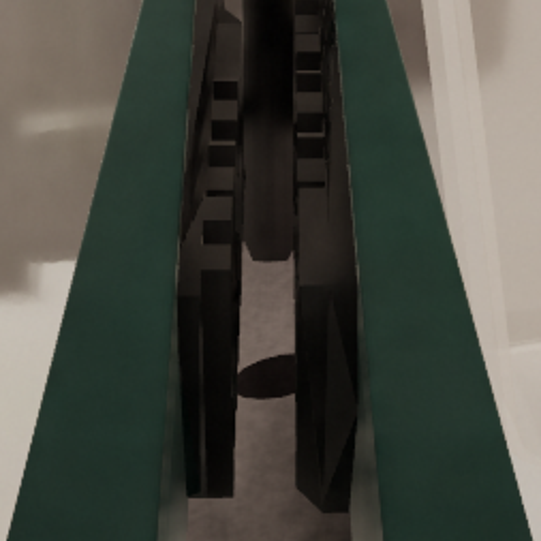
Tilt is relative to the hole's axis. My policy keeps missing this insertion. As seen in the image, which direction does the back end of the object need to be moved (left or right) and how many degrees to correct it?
Left, 9 degrees

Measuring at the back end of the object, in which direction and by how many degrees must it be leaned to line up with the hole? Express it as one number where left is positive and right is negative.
+9°

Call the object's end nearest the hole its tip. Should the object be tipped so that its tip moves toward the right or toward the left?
Its tip should move toward the right.

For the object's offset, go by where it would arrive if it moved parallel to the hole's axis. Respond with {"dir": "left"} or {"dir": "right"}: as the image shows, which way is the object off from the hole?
{"dir": "right"}

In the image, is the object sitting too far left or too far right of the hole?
Right

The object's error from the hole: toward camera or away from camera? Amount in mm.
Away from camera, 8 mm.

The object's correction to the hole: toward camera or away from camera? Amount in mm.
Toward camera, 8 mm.

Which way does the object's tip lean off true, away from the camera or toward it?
Toward

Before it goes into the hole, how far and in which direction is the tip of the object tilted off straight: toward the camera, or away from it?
8° toward the camera

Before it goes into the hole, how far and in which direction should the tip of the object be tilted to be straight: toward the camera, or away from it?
8° away from the camera
